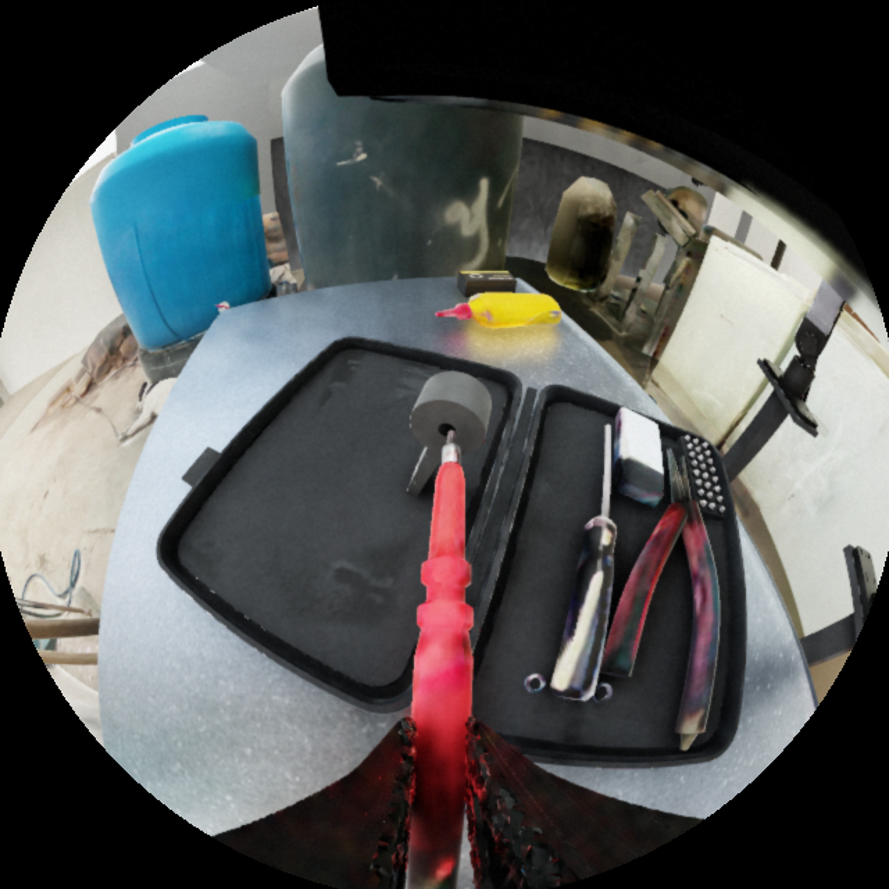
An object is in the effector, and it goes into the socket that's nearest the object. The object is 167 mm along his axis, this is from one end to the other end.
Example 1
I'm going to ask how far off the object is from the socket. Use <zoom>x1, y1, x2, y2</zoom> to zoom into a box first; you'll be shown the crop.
<zoom>390, 380, 530, 520</zoom>
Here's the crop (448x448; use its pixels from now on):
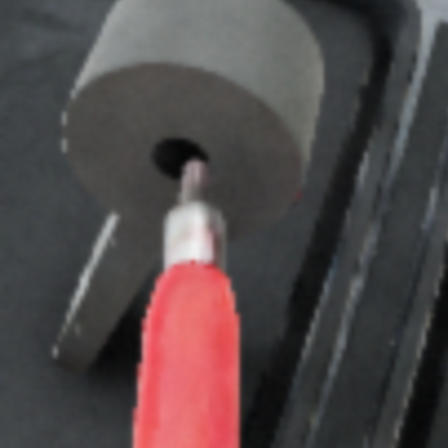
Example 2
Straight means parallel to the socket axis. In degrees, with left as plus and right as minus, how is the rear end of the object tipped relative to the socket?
-11°
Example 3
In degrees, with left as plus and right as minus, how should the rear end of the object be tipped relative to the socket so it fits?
+11°
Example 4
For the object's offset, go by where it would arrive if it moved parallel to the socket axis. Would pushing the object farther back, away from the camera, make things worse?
No
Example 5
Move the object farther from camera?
Yes
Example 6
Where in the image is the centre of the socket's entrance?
[180, 159]
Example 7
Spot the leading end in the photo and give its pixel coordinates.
[196, 167]
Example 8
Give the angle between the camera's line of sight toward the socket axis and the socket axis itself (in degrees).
47
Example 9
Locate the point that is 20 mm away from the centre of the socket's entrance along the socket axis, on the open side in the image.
[141, 281]
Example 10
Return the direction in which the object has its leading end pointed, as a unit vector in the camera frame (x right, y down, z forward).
[0.04, -0.75, 0.66]
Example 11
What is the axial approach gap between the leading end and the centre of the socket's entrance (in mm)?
3.5
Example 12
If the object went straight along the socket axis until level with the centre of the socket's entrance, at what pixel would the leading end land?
[202, 148]
